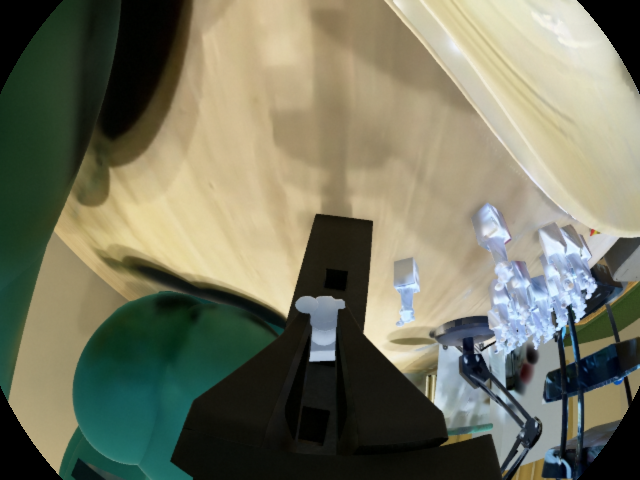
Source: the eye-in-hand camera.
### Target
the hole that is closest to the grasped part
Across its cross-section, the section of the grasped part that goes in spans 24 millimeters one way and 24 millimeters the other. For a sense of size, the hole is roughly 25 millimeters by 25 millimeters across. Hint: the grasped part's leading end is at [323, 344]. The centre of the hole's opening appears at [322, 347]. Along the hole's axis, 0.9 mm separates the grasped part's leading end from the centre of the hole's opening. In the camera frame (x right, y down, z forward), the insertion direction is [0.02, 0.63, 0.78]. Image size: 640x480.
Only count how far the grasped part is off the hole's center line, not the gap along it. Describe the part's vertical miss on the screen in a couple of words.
Too far up

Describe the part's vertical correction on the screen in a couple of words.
Move it down

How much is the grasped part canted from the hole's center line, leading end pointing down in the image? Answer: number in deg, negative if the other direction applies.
-1

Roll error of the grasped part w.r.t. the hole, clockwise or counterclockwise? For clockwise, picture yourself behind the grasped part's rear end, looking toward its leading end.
Counterclockwise

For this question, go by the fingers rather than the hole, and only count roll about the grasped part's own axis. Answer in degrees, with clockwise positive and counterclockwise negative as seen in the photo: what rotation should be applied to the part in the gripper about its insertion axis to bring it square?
+6°

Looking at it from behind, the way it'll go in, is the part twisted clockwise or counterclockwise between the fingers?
counterclockwise

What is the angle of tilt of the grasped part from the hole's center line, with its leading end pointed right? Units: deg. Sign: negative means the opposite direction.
-1
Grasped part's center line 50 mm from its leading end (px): [324, 321]
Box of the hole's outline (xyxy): [301, 327, 343, 367]
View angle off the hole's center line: 13 degrees
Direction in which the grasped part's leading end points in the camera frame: [0.00, 0.61, 0.79]
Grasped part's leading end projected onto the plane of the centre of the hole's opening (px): [323, 344]
